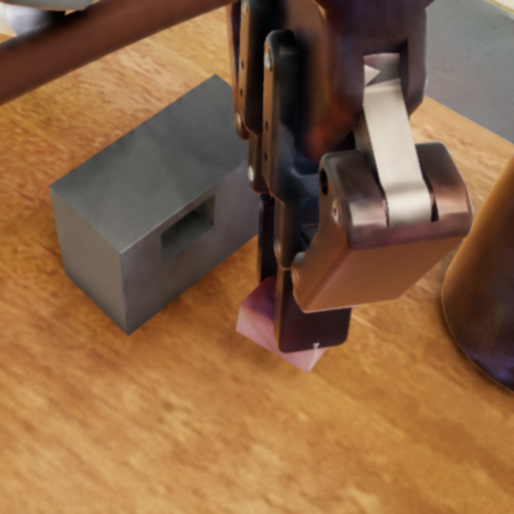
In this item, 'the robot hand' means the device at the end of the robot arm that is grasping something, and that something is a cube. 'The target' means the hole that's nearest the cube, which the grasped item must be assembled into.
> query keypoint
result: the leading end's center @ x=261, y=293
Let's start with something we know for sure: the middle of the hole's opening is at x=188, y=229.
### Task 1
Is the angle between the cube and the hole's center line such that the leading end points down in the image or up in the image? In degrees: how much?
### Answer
4 degrees down

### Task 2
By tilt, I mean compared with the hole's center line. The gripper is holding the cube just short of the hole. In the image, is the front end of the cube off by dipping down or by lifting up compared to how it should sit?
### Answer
down

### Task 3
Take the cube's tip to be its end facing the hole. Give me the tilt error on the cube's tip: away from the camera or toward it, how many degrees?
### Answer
Toward the camera, 4°

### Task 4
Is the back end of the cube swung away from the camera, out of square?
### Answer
Yes

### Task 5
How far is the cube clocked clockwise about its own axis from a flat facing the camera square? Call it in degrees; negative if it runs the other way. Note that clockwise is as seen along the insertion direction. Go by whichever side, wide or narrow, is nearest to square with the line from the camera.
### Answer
28

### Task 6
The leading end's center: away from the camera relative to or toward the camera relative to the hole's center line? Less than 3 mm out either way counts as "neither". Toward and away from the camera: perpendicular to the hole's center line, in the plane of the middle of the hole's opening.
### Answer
neither

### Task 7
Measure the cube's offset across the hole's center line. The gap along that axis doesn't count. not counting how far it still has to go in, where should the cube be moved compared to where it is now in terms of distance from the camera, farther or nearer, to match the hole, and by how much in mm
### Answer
farther, 2.4 mm

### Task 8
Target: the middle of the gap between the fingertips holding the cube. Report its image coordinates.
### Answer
x=300, y=311

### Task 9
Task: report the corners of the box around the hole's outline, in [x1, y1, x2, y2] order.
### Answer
[160, 193, 215, 266]

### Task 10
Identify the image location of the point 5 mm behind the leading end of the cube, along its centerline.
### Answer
x=273, y=303

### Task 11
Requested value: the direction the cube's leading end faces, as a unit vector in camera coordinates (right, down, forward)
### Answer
[-0.77, -0.58, 0.28]

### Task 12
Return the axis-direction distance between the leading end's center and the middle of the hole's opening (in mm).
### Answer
35.1

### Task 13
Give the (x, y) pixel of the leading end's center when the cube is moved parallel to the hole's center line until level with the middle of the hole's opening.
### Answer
x=186, y=227

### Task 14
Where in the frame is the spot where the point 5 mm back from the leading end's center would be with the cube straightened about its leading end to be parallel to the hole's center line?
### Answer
x=272, y=303

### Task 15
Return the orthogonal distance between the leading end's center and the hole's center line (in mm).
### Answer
2.4

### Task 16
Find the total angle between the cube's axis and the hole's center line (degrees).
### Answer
6
